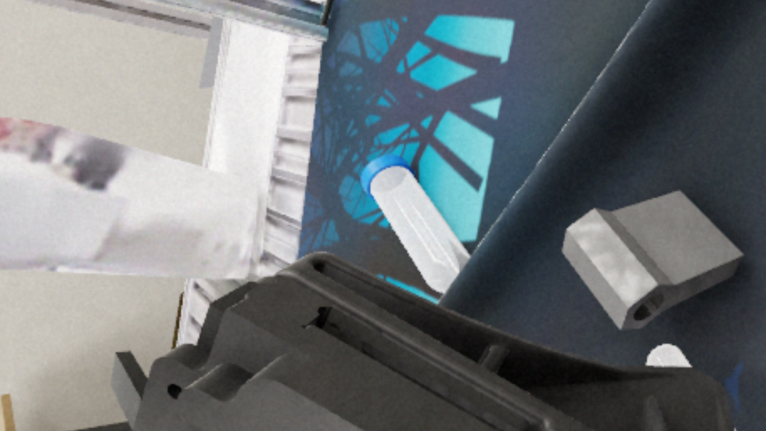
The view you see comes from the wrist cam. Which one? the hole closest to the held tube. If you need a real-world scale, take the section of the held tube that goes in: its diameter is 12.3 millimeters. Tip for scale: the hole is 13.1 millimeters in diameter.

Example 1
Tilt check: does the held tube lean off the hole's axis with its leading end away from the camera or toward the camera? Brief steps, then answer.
If it were straight, the held tube would be seen about 72° from end-on
It's seen about 57° from end-on
Its back end leans 72 - 57 = 15° toward the camera, so its leading end points away from the camera
Final answer: Away
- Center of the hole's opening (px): (649, 307)
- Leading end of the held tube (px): (657, 351)
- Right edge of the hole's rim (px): (664, 295)
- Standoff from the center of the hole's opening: 13.7 mm
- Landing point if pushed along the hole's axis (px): (633, 319)
